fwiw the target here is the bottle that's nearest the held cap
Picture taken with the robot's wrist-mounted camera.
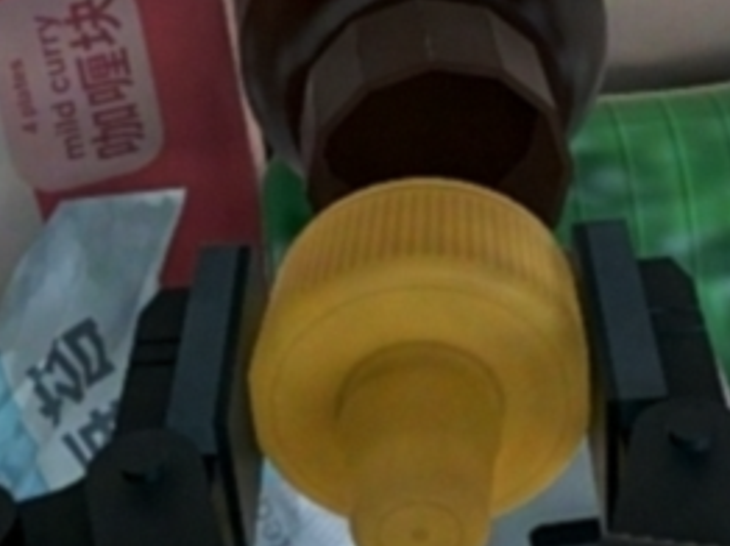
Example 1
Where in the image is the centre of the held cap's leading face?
[424, 302]
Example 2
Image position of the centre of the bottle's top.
[441, 180]
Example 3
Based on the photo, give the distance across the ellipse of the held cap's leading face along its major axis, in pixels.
300
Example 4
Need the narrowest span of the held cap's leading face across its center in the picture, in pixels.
244
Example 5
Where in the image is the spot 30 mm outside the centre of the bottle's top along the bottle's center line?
[469, 312]
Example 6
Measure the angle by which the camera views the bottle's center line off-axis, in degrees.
31
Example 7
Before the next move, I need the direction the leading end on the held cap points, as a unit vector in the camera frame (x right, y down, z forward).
[-0.02, -0.53, 0.85]
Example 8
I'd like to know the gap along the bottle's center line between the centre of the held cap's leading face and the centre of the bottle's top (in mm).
11
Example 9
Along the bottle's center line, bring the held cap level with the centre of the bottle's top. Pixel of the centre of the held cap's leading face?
[416, 257]
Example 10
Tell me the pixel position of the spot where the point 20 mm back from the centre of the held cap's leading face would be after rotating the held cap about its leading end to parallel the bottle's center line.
[440, 398]
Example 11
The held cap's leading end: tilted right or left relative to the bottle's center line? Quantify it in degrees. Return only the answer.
4° right
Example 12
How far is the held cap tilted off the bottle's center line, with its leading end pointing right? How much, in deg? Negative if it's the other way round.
4
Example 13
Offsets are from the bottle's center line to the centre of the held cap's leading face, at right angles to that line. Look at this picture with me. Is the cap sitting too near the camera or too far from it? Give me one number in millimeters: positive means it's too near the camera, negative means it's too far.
-11 mm
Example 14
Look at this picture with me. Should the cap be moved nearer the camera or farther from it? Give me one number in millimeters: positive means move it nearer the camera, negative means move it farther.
+11 mm
